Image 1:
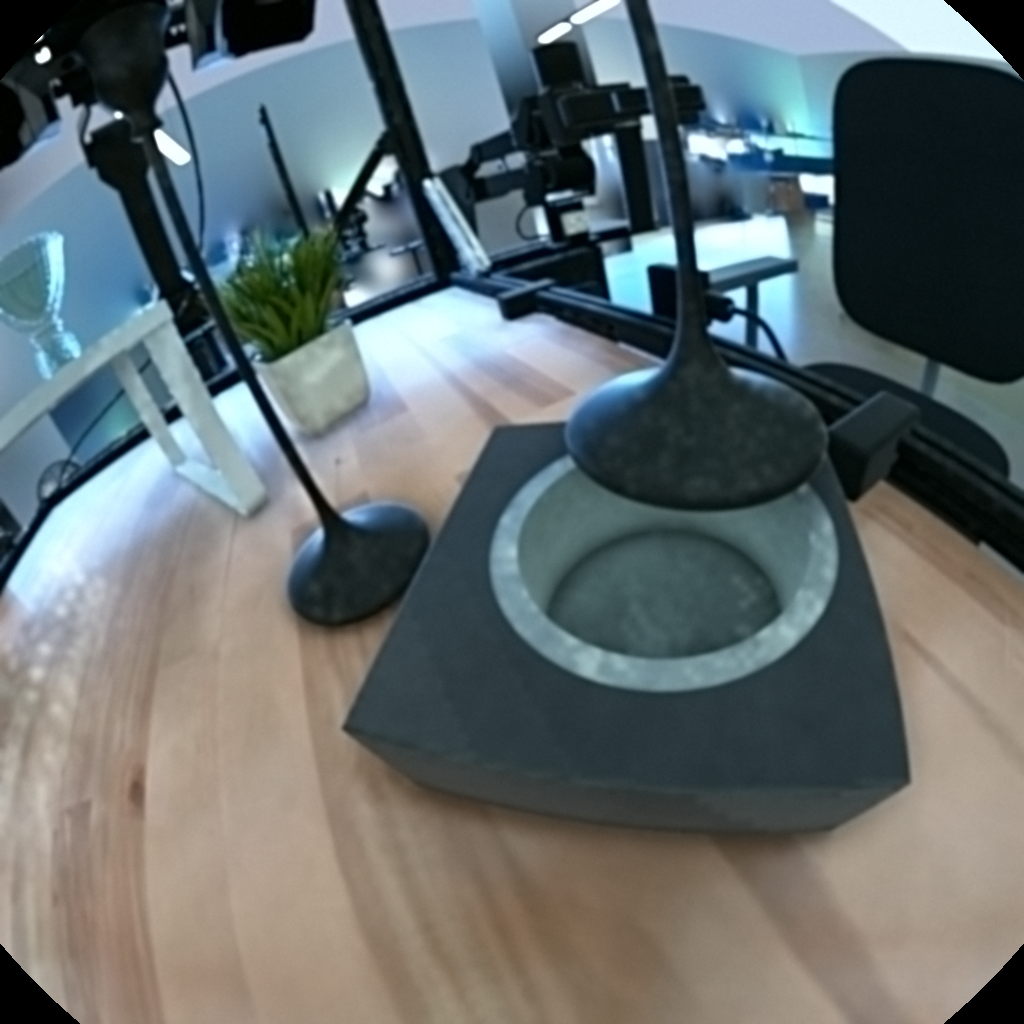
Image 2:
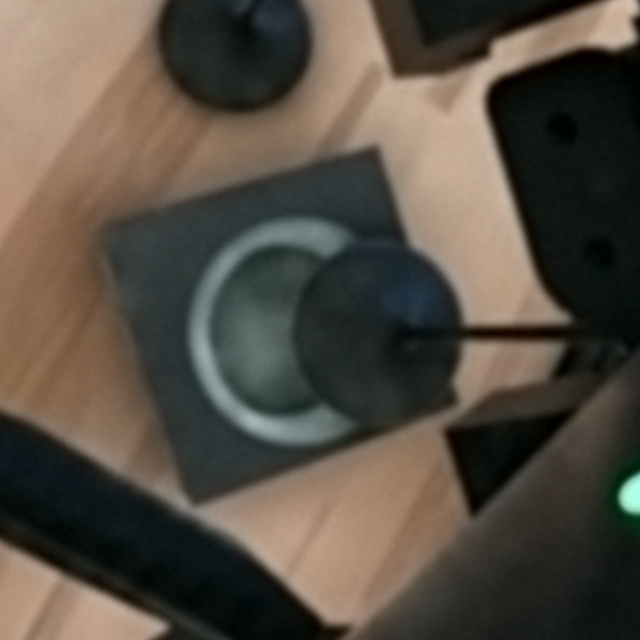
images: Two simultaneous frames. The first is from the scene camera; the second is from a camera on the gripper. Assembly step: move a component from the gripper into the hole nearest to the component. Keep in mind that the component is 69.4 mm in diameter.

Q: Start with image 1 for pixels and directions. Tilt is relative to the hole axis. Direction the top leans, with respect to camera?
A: Away from the camera.
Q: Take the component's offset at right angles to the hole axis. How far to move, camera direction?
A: 25 mm toward the camera.
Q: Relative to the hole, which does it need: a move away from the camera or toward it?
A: toward
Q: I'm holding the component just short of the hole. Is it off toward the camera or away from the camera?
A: It's off away from the camera.
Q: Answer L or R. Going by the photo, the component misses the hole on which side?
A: R
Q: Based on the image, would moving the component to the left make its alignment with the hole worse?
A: No
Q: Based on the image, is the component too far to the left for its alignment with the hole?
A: No
